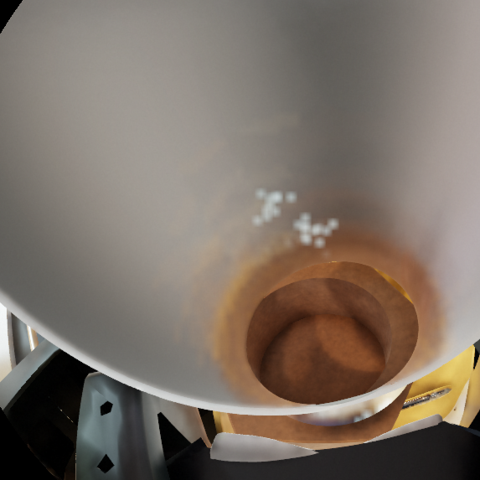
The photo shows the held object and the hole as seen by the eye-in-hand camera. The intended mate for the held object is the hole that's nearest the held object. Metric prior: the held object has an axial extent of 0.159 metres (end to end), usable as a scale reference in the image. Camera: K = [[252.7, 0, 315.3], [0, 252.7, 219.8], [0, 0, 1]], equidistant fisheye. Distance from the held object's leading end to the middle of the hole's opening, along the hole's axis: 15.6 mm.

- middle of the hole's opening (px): x=312, y=336
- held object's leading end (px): x=331, y=334
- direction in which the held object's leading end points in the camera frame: [0.15, 0.72, 0.67]
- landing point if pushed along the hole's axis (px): x=334, y=350

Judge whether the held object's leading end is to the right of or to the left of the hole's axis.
right

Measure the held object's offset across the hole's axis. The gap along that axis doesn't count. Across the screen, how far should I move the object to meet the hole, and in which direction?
8.7 mm to the left

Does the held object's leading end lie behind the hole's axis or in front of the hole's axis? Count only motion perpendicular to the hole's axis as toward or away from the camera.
in front

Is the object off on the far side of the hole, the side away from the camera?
No

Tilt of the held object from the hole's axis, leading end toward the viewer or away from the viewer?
away

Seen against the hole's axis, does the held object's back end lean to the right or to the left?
left

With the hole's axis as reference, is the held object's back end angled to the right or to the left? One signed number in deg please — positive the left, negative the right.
2
